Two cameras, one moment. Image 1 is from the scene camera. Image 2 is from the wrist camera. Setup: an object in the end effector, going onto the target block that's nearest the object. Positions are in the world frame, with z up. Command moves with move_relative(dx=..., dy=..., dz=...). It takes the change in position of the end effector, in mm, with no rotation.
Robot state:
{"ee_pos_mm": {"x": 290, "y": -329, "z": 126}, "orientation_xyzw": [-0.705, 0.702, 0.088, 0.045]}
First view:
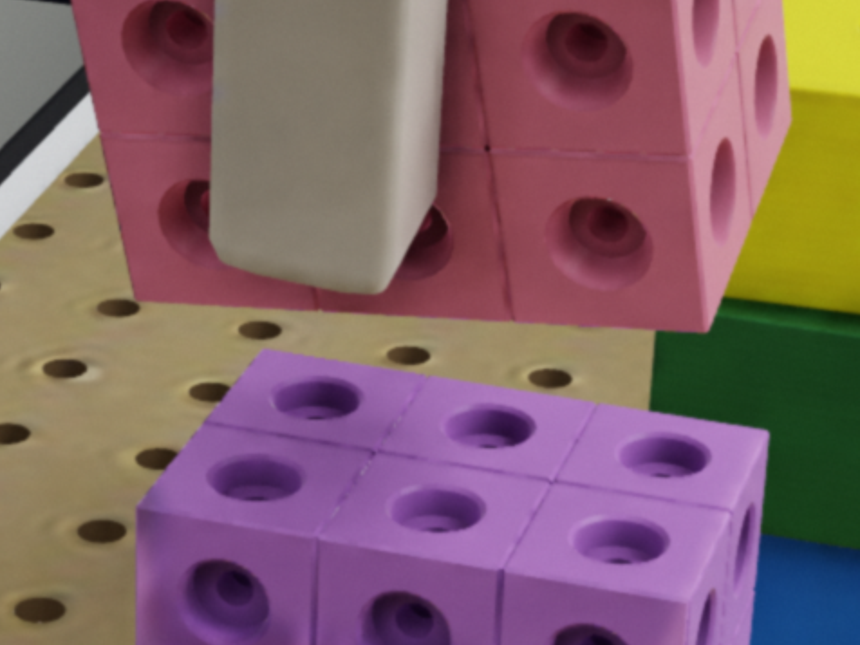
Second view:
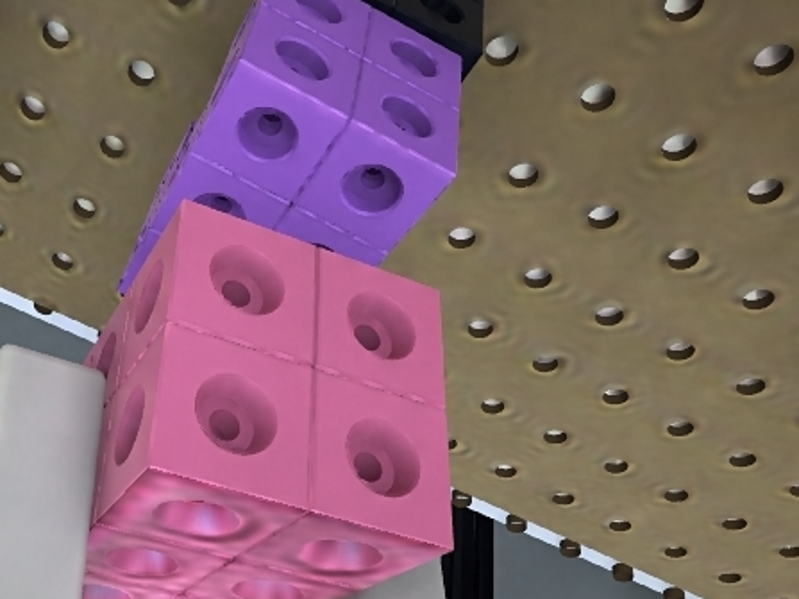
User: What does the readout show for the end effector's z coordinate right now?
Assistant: 126 mm

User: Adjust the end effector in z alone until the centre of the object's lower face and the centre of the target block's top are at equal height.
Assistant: move_relative(dx=0, dy=0, dz=-29)

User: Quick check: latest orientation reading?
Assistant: [-0.705, 0.702, 0.088, 0.045]
